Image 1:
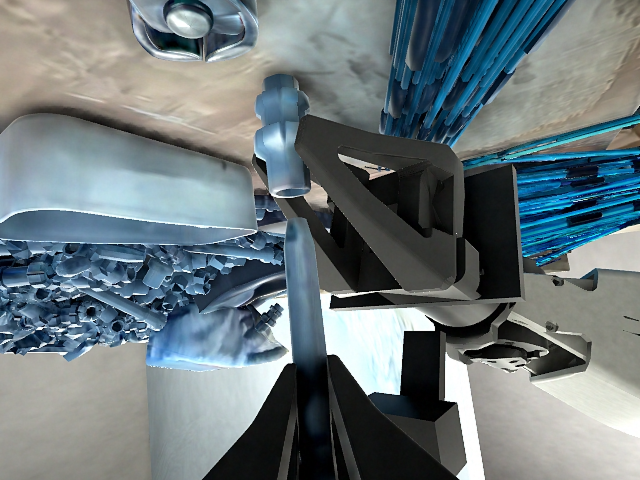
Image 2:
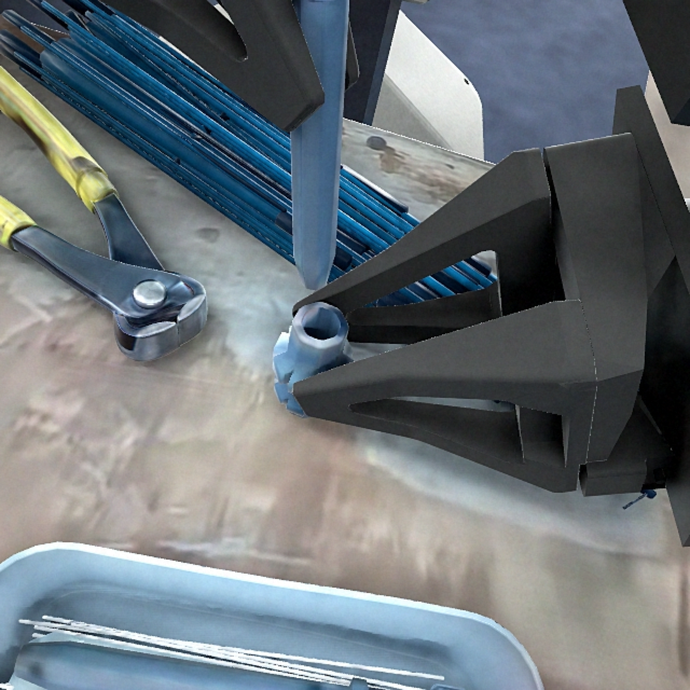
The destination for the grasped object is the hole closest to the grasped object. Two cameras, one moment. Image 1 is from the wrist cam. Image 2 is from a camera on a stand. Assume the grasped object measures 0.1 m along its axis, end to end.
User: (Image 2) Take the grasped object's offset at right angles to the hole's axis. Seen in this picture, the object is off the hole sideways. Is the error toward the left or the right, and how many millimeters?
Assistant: Toward the left, 4.2 mm
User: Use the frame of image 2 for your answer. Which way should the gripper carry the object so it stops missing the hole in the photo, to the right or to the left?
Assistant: It should carry it to the right.
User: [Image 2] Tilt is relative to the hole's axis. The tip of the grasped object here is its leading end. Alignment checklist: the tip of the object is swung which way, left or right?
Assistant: right
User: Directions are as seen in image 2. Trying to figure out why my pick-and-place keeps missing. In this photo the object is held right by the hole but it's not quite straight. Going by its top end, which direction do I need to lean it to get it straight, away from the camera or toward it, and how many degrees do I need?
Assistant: Toward the camera, 4.8°
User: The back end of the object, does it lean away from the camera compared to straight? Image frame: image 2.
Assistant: Yes
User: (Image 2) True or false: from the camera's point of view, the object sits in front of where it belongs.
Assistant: False
